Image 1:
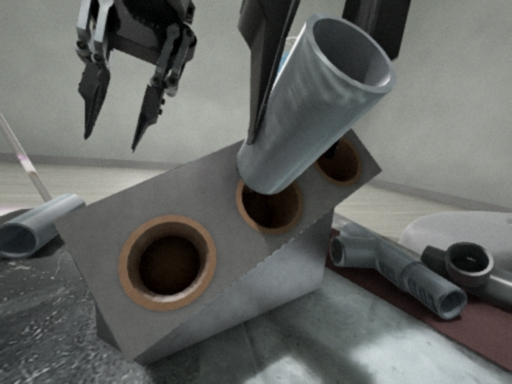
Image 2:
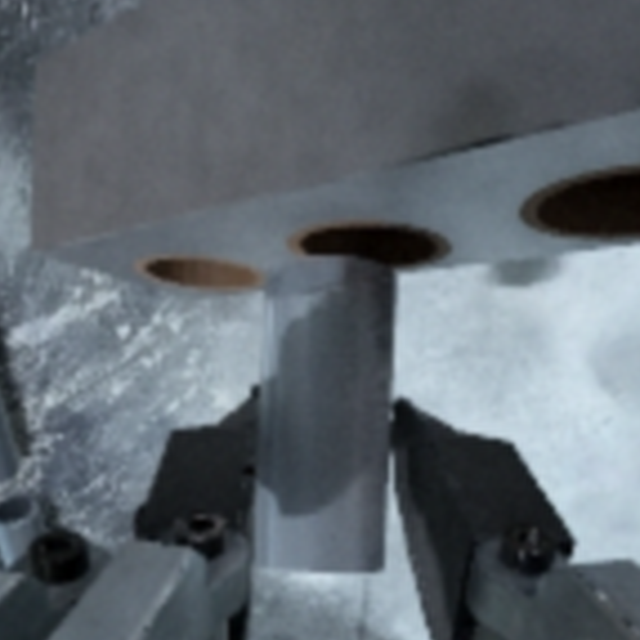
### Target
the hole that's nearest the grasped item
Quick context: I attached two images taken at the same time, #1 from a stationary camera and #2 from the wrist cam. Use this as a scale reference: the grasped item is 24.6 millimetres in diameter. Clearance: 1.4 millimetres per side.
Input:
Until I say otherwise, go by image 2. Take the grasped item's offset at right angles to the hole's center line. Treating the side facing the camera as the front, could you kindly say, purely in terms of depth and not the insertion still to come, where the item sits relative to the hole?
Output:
In front of it
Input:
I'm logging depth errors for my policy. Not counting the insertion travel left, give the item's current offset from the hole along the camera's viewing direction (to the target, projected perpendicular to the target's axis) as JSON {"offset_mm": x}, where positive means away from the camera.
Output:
{"offset_mm": -10.0}
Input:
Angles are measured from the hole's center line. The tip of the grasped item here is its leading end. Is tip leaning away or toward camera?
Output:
away
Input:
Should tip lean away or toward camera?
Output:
toward
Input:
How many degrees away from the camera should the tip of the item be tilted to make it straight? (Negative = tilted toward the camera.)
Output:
-5°
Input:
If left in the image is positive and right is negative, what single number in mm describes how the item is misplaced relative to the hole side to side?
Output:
+6.7 mm
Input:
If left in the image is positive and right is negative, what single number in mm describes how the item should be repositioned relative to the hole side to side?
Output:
-6.7 mm
